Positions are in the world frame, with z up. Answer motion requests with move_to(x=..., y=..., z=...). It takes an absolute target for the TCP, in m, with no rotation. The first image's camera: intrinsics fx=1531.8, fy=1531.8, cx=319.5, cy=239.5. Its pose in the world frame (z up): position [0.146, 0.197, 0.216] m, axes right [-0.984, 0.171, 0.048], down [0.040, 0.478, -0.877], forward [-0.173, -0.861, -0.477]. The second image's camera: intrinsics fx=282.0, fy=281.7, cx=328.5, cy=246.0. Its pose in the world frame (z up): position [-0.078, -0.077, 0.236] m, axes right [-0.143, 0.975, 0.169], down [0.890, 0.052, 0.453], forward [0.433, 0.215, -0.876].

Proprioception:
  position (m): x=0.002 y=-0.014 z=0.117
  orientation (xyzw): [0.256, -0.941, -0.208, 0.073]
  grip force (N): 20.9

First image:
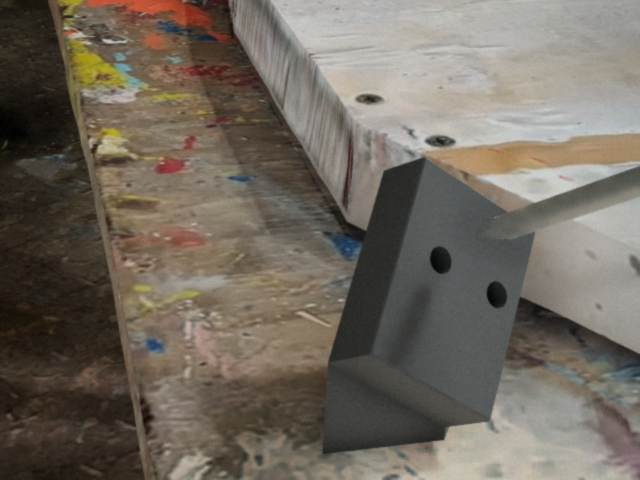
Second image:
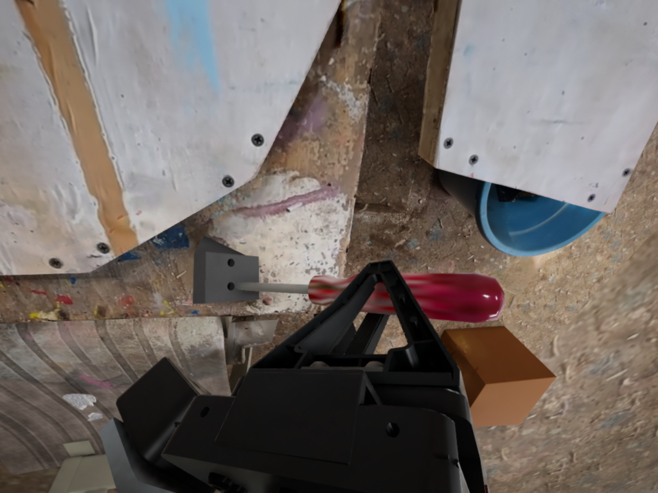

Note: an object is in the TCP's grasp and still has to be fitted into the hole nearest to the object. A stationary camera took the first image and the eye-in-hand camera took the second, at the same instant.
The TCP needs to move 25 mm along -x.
move_to(x=-0.023, y=-0.014, z=0.117)
